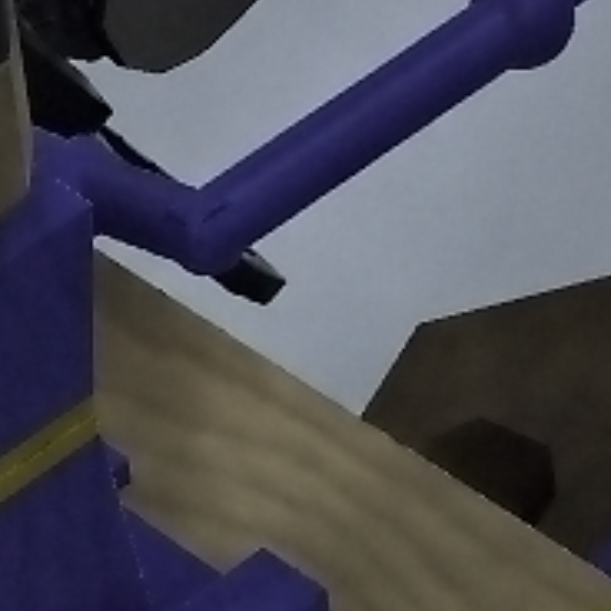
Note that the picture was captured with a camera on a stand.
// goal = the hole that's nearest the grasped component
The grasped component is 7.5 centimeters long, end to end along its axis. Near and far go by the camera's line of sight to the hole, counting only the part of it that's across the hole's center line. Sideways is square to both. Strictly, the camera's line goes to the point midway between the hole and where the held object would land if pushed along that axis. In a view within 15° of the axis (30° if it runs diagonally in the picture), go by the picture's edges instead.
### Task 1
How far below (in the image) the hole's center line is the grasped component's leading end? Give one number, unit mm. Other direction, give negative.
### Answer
-1.5

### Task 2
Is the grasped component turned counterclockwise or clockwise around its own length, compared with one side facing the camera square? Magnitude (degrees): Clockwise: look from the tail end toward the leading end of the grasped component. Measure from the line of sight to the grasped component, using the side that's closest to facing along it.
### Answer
Clockwise, 7°

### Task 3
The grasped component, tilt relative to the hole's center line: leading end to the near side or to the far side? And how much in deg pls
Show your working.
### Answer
If it were straight, the grasped component would be seen about 51° from end-on
It's seen about 60° from end-on
Its tail end leans 60 - 51 = 9° to the far side, so its leading end points to the near side
So: Near side, 9°

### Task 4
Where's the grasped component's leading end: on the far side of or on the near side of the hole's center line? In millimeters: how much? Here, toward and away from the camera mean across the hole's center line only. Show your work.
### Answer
Leading end at (275, 293), hole at (483, 481)
Gap along the axis ≈ 26.4 mm
Pushed straight in, it lands at (458, 439)
Its miss has a component of 45.7 px to the far side
Scale that way ≈ 7.51 px/mm
Offset = 45.7 / 7.51 = 6.1 mm
So: Far side, 6.1 mm

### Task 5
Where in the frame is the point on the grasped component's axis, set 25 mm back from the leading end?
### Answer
(70, 131)

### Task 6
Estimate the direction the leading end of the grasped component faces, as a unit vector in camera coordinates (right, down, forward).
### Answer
[0.69, 0.51, 0.51]

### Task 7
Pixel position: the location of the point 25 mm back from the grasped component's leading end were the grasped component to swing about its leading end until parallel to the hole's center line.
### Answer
(91, 145)

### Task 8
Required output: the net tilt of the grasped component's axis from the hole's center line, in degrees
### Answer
9°
